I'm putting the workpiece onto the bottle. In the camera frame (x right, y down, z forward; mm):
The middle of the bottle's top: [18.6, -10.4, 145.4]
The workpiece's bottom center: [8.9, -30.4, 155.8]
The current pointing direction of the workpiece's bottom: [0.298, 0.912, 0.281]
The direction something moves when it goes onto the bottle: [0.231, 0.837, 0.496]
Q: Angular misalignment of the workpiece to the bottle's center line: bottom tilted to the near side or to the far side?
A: near side

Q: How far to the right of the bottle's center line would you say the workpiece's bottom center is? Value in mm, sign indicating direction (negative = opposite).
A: -6.7

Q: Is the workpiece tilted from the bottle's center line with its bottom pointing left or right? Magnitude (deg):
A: right, 4 degrees

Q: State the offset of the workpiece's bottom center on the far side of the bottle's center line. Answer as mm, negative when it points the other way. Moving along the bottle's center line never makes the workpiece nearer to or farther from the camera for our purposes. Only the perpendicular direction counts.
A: 19.2
